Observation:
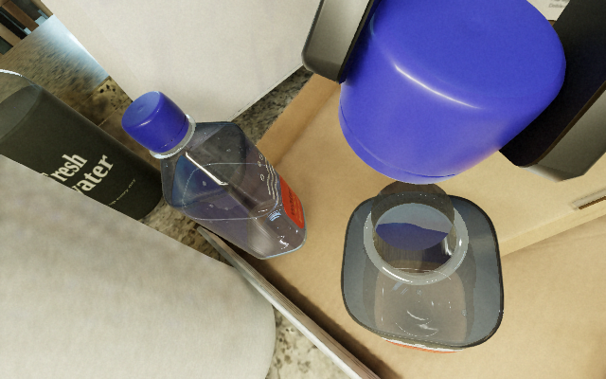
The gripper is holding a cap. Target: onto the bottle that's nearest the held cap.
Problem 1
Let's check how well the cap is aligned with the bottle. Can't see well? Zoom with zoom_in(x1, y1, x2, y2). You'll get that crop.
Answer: zoom_in(200, 0, 560, 360)
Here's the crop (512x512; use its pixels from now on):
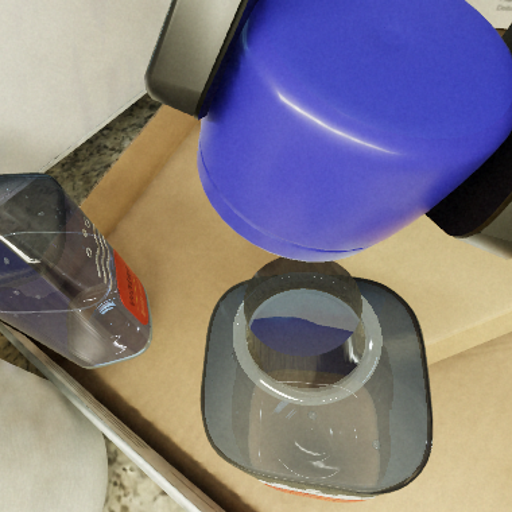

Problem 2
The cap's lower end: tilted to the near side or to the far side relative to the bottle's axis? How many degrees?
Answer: Far side, 4 degrees

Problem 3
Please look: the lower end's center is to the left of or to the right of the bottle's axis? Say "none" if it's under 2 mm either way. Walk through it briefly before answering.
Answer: Lower end at (293, 173), bottle at (299, 301)
Gap along the axis ≈ 32.0 mm
Pushed straight on, it lands at (300, 275)
Its miss has a component of 2.7 px right
Scale that way ≈ 5.18 px/mm
Offset = 2.7 / 5.18 = 0.5 mm
=> none

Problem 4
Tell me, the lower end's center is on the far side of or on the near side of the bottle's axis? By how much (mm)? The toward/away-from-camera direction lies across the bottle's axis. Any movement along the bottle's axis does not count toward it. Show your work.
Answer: Lower end at (293, 173), bottle at (299, 301)
Gap along the axis ≈ 32.0 mm
Pushed straight on, it lands at (300, 275)
Its miss has a component of 25.9 px to the far side
Scale that way ≈ 4.38 px/mm
Offset = 25.9 / 4.38 = 5.9 mm
=> Far side, 5.9 mm

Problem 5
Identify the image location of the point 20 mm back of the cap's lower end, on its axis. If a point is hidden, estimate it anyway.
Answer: (378, 53)

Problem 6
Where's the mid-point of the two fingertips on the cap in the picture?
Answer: (311, 164)

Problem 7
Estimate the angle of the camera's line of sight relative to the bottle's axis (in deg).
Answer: 24 degrees

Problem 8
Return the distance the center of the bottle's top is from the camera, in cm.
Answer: 8.9 cm

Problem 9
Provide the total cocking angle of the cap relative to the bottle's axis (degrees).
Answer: 27 degrees
